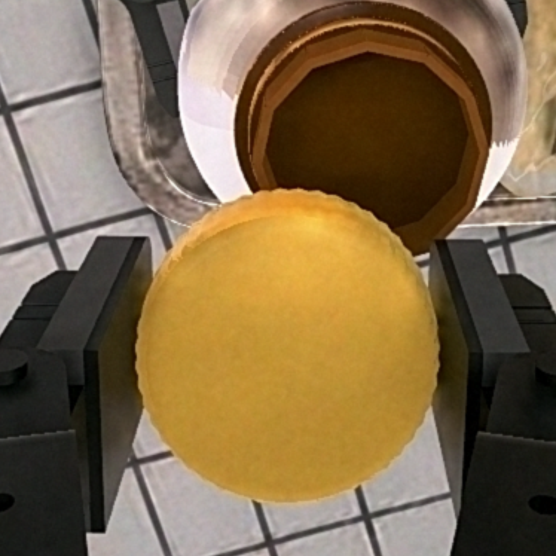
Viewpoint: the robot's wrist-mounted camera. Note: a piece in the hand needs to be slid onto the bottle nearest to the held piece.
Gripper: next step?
Tilt the piece's tail end 9° away from the camera, pivoting on its leading end. Move the piece 1.45 cm right and 1.92 cm towards the camera. Then push it straight on.
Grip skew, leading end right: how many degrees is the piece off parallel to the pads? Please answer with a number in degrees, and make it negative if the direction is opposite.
0
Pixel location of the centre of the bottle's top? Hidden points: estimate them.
(371, 158)
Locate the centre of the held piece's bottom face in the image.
(289, 330)
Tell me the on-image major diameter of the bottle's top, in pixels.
237
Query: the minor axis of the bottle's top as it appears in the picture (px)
222
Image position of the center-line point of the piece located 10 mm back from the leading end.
(288, 352)
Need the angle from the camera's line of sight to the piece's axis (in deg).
16
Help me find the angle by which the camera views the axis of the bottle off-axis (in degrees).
17
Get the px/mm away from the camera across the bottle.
6.7
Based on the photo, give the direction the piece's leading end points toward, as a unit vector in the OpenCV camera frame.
[-0.03, -0.10, 0.99]
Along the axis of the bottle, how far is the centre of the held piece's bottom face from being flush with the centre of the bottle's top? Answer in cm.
1.24 cm
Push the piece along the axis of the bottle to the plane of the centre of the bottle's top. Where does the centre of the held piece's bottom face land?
(288, 294)
